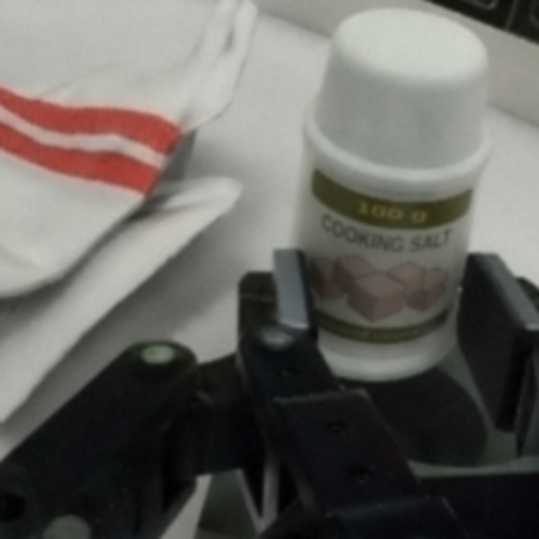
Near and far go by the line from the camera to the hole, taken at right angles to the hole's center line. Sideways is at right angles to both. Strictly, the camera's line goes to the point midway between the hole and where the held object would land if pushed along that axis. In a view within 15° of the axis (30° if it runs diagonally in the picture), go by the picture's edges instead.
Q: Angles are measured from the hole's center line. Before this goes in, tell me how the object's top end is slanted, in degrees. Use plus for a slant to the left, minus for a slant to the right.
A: +6°
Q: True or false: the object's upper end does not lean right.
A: true
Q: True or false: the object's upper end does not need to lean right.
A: false
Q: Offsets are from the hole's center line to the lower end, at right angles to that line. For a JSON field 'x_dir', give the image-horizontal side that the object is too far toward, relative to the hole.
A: left
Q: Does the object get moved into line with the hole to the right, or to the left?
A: right
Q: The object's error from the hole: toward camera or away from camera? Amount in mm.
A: Away from camera, 10.6 mm.
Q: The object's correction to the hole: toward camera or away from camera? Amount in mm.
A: Toward camera, 10.6 mm.
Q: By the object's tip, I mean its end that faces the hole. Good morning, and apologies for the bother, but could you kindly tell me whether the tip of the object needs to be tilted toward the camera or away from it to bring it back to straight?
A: Toward
